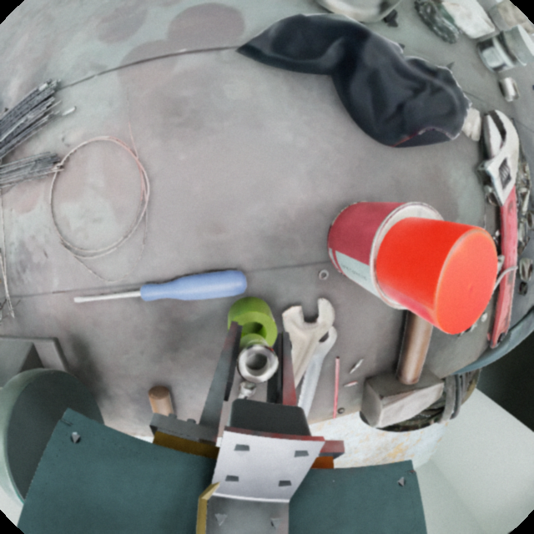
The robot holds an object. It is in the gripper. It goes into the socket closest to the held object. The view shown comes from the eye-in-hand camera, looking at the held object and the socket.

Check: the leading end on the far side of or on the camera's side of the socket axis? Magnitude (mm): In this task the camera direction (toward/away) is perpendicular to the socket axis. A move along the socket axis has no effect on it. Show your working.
Leading end at [252, 347], socket at [252, 334]
Gap along the axis ≈ 21.8 mm
Pushed straight in, it lands at [250, 332]
Its miss has a component of 1.6 px towards the camera
Scale that way ≈ 1.13 px/mm
Offset = 1.6 / 1.13 = 1.4 mm
=> 1.4 mm to the camera's side

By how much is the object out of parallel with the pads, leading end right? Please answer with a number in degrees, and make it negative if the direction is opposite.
-1

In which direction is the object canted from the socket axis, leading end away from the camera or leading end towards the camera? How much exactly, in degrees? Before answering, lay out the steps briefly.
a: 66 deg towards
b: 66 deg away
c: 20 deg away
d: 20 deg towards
Leading end at [252, 347]
30 mm back along its center line: [256, 358]
If it were straight, that would be at [256, 374]
The difference has a component of 14.3 px towards the camera
At about 1.36 px/mm, that's 14.3 / 1.36 = 10.5 mm
Its tail end leans asin(10.5 / 30) = 20° that way, so its leading end points away from the camera
=> c

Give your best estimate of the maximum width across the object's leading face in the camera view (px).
30

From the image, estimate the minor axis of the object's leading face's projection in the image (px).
28

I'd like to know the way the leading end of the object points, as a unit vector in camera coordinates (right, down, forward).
[-0.12, 0.12, 0.98]

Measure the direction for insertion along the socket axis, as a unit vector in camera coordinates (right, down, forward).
[-0.13, -0.23, 0.96]
